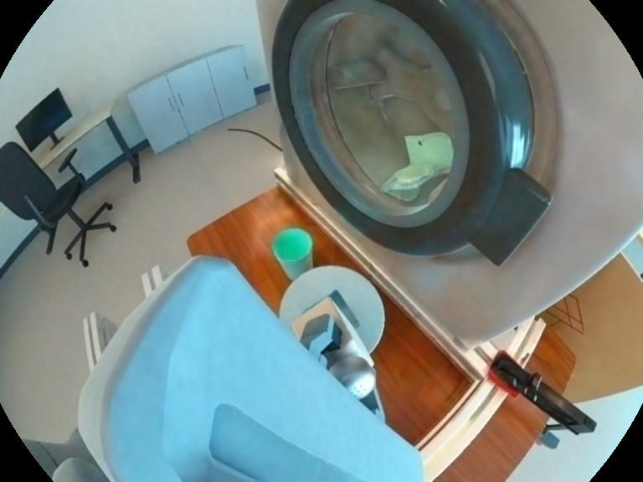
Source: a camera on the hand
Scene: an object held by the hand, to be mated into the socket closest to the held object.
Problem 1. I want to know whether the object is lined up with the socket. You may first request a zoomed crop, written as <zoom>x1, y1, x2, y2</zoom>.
<zoom>220, 210, 430, 420</zoom>
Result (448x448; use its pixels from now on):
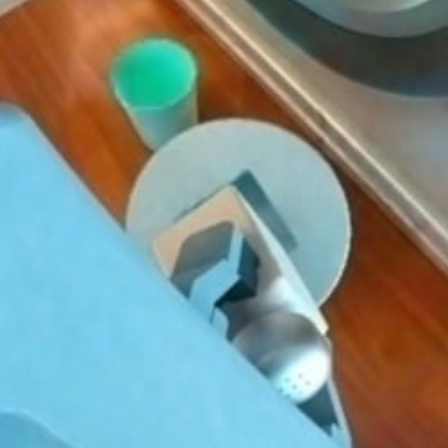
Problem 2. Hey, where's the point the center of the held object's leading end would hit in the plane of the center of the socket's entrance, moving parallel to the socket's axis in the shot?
[230, 233]
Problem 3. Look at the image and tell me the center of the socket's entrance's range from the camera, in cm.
22.3 cm
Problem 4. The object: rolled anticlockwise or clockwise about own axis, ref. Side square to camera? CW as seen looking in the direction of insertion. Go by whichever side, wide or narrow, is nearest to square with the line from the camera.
anticlockwise
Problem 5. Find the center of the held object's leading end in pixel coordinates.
[218, 245]
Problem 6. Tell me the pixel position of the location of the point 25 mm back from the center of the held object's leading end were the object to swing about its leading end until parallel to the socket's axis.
[204, 258]
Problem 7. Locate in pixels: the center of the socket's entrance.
[234, 232]
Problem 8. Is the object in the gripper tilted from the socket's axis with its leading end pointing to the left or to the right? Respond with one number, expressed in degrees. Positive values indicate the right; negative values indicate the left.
-24
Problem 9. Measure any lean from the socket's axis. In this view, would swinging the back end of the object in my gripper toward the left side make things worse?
No
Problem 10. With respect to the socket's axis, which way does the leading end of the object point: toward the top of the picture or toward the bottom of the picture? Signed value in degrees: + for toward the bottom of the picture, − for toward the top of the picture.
-18
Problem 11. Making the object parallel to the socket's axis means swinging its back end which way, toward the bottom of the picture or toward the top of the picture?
up
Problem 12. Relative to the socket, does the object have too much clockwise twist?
No.
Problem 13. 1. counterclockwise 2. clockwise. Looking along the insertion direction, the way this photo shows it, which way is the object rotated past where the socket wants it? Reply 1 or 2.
1
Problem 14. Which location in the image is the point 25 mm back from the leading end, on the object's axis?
[236, 280]
